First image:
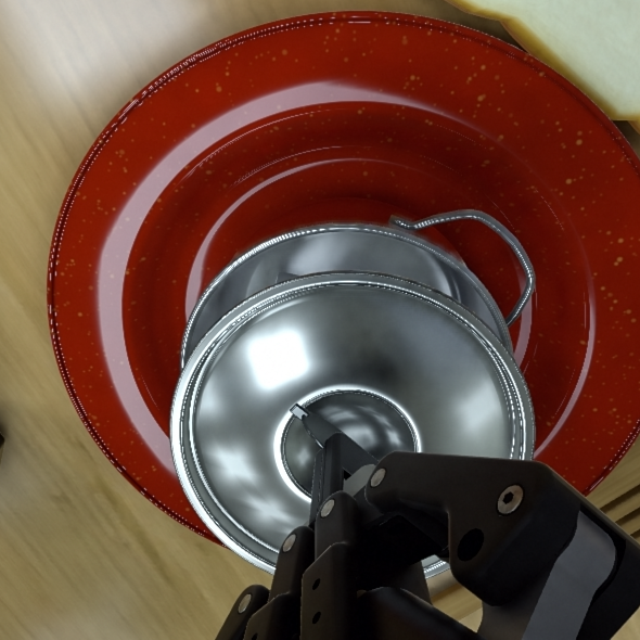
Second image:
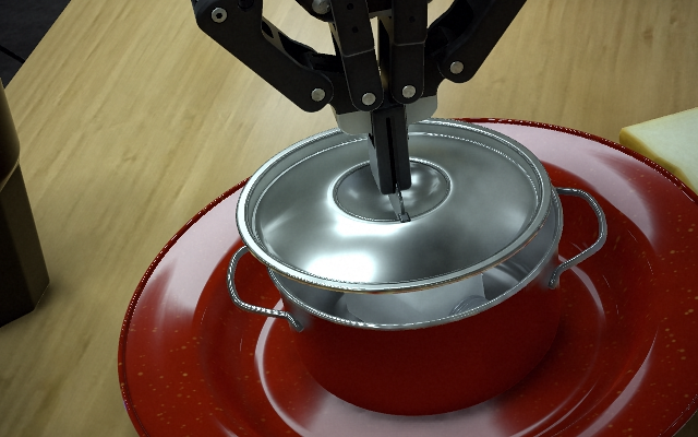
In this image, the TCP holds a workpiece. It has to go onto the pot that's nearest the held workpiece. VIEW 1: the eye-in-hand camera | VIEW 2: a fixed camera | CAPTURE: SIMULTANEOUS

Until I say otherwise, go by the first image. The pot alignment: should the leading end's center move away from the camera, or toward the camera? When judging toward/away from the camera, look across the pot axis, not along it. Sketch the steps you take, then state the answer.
The first image: leading end at (349, 437), pot at (344, 384)
The second image: leading end at (393, 208), pot at (410, 224)
Let g be the gap along the axis, d the offset away from the first image's camera, and s the offset to the right in the first image
s ≈ 2.1 mm
In the first image it looks 17.6 mm out along the axis: 0.53 g + 0.85 d - 0.01 s = 17.6
In the second image it looks 7.2 mm out along the axis: 0.79 g - 0.46 d - 0.41 s = 7.2
Solving: g = 16.3 mm, d = 10.5 mm
Answer: toward
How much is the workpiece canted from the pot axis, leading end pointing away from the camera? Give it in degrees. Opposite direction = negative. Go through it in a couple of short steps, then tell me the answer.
If it were straight, the workpiece would be seen about 37° from end-on
It's seen about 31° from end-on
Its rear end leans 37 - 31 = 6° toward the camera, so its leading end points away from the camera
Answer: +6
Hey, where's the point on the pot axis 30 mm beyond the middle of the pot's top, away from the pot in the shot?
(343, 435)
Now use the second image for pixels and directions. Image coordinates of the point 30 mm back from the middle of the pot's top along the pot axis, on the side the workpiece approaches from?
(400, 164)
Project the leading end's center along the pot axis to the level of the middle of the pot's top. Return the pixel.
(399, 240)
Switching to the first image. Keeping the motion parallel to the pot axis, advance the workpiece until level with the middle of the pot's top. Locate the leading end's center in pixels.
(349, 409)
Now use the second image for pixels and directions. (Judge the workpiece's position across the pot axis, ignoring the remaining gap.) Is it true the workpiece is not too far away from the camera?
Yes
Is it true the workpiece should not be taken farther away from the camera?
No
